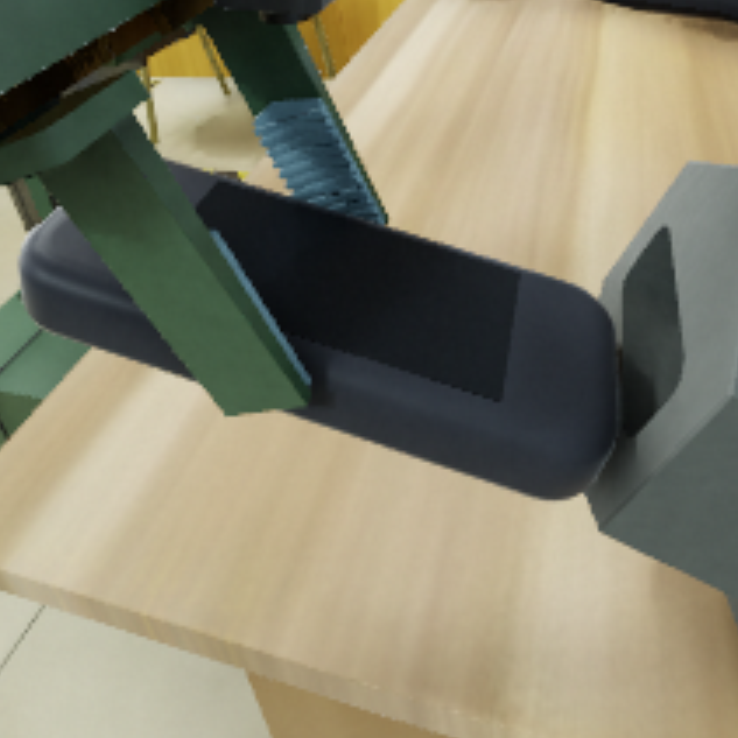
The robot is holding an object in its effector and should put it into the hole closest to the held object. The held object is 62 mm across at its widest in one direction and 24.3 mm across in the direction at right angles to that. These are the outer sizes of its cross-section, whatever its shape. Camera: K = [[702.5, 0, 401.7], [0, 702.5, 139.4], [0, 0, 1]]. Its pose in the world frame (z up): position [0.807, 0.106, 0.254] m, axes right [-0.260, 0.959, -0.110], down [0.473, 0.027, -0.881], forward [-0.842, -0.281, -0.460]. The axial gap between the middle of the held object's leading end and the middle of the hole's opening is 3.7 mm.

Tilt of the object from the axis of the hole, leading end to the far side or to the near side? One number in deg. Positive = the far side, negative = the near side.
-5
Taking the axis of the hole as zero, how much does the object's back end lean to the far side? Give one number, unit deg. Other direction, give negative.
5
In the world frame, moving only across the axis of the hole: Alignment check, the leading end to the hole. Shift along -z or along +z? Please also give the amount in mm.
+z, 14 mm
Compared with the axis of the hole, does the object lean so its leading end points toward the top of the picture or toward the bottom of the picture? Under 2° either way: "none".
Up
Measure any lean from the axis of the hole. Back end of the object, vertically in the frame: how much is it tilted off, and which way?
8°, down
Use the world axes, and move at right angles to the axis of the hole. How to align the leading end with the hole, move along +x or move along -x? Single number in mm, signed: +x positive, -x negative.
-18
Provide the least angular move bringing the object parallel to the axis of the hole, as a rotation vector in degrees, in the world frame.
[-9, -1, -1]
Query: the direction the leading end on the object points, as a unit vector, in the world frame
[-0.02, 0.95, -0.30]
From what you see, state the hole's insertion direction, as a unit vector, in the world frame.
[0.00, 0.90, -0.44]
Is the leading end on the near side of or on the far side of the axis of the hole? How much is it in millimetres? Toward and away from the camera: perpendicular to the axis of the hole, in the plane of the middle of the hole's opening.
Unclear from this view: probably between 9 mm to the near side and 3 mm to the far side. A closer look or another angle would help.
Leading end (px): (608, 396)
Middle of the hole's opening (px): (648, 320)
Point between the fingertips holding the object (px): (317, 301)
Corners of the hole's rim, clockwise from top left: (668, 216), (687, 379), (623, 449), (621, 279)
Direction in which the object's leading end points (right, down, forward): [0.95, 0.28, -0.11]
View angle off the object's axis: 76°
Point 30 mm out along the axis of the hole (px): (549, 274)
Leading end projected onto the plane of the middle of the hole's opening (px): (621, 403)
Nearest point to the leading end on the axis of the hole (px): (635, 314)
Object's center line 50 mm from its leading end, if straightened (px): (438, 317)
